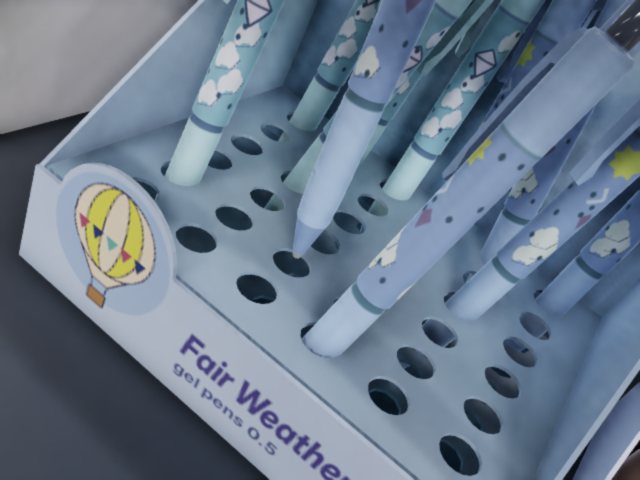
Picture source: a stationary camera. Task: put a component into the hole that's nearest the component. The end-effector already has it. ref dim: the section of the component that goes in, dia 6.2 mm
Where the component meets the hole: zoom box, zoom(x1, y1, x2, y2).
zoom(220, 170, 370, 320)
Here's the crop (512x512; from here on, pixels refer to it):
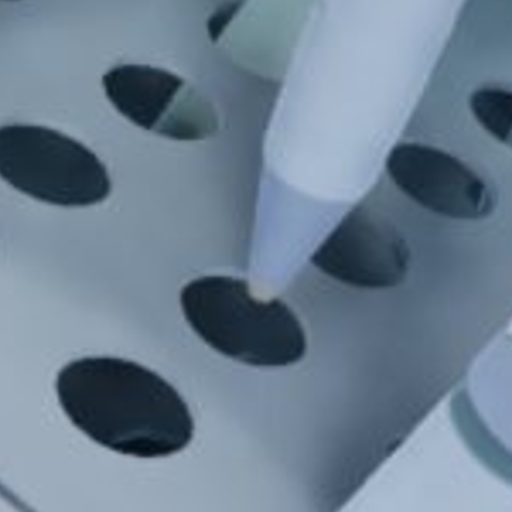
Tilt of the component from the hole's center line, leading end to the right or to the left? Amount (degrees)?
2 deg right
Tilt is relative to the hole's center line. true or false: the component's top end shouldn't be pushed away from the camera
true
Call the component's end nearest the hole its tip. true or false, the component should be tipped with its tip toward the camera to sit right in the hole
false
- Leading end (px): (260, 293)
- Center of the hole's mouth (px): (246, 316)
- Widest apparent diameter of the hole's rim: 139 px
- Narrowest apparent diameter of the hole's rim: 86 px
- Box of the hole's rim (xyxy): [180, 268, 310, 366]
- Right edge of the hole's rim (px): (309, 347)
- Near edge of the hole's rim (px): (226, 356)
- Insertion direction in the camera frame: [-0.37, 0.73, 0.58]
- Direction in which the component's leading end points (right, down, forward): [-0.35, 0.77, 0.53]
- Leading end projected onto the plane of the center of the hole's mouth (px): (247, 320)
